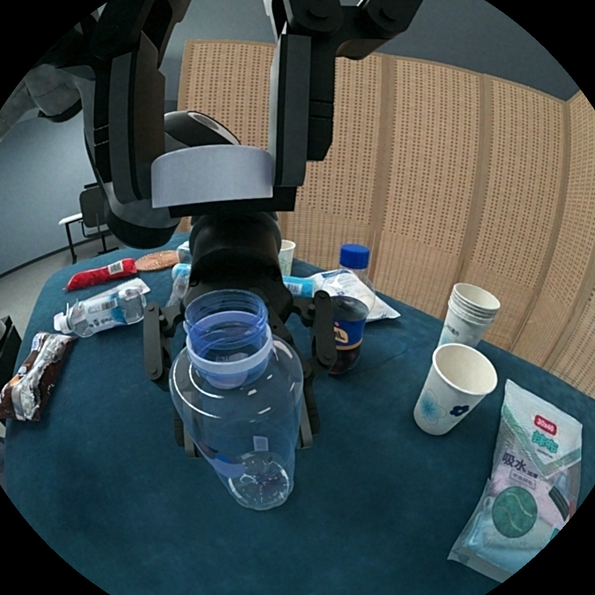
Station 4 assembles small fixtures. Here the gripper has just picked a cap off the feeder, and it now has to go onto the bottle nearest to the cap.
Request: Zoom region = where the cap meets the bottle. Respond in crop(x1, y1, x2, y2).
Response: crop(40, 120, 340, 420)
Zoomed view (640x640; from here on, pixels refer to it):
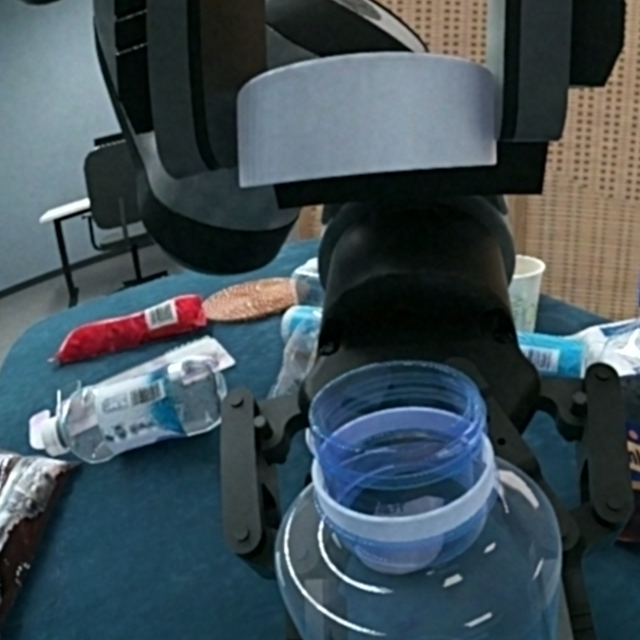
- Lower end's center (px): (368, 171)
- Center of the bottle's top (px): (393, 399)
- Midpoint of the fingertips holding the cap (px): (362, 89)
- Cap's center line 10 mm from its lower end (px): (365, 91)
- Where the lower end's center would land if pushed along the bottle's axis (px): (390, 417)
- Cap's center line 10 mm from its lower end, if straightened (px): (366, 91)
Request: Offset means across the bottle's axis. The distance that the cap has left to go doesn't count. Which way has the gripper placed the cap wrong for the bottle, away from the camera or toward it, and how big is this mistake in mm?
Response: Toward the camera, 5 mm.
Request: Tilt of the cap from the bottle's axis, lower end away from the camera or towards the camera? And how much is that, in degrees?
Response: Towards, 5°
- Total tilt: 5°
